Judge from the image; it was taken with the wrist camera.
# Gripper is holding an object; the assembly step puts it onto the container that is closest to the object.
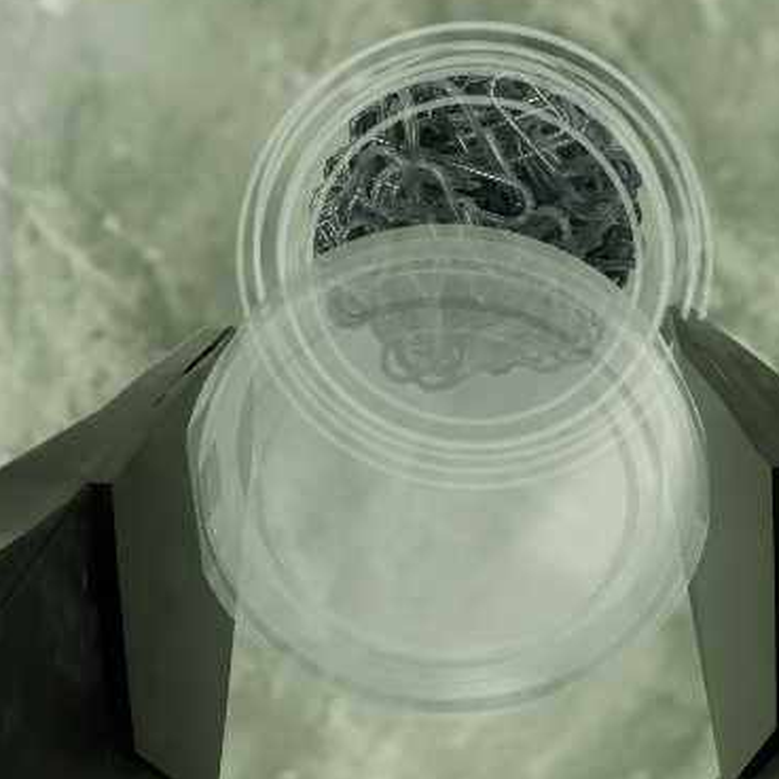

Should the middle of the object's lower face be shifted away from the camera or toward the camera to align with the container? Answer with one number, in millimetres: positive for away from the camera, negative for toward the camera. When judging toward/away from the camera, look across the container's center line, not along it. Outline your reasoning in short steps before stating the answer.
Leading end at (448,465), container at (473,267)
Gap along the axis ≈ 10.8 mm
Pushed straight on, it lands at (452,433)
Its miss has a component of 168.1 px away from the camera
Scale that way ≈ 7.7 px/mm
Offset = 168.1 / 7.7 = 21.8 mm
Final answer: -21.8
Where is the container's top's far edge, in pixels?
(449,452)
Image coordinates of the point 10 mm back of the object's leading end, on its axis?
(445,504)
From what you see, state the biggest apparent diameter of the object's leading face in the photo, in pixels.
489
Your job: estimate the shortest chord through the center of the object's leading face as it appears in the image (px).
442
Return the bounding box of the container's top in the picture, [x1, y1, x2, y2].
[278, 68, 670, 452]
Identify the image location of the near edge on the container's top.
(498,67)
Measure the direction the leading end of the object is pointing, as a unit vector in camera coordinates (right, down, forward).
[0.00, -0.33, 0.94]
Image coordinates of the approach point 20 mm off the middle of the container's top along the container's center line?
(468,306)
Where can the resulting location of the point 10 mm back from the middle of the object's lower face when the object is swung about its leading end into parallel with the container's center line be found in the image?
(444,499)
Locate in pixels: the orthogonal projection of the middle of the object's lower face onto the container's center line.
(470,287)
